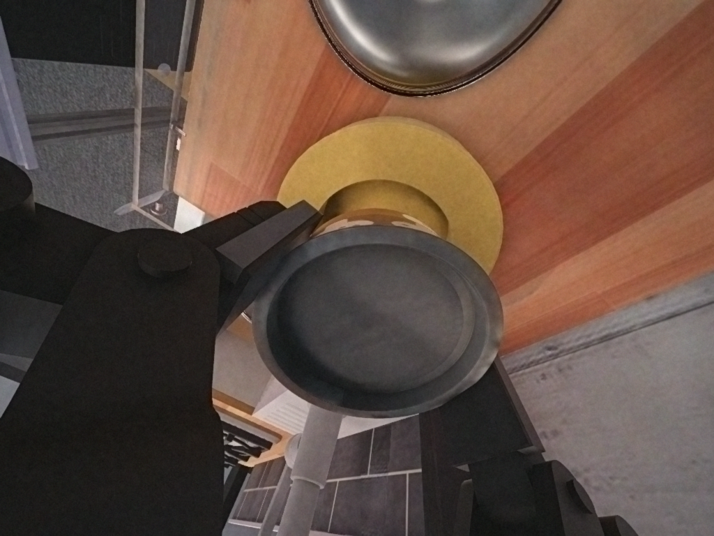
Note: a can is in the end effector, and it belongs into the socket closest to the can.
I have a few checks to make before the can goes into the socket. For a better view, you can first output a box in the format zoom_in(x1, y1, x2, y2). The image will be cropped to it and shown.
zoom_in(300, 110, 580, 390)
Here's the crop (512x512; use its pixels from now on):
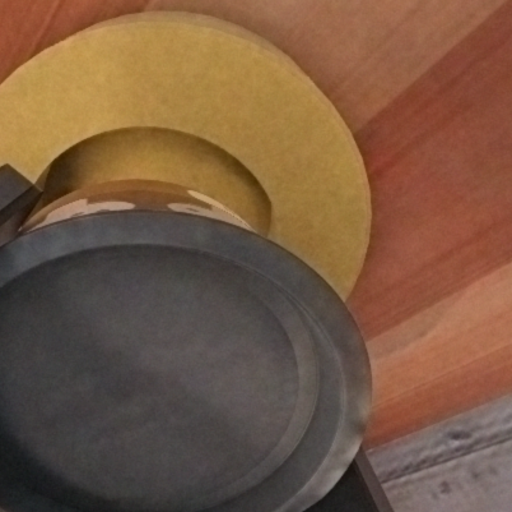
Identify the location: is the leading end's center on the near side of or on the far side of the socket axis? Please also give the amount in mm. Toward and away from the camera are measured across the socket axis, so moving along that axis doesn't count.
0.8 mm to the far side
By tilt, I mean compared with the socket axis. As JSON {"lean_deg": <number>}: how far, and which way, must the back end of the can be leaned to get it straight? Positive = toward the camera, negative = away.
{"lean_deg": -11}
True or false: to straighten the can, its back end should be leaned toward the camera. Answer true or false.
false
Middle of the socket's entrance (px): [143, 257]
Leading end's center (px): [133, 323]
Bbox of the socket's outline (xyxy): [21, 126, 279, 349]
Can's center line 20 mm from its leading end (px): [134, 383]
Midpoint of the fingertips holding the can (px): [154, 324]
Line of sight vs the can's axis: 31°
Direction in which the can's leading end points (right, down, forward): [0.05, -0.45, 0.89]
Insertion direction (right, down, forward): [0.19, -0.59, 0.78]
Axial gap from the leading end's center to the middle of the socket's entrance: 24.6 mm
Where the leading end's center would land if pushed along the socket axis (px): [146, 260]
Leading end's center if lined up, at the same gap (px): [130, 319]
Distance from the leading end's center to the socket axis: 1.1 mm
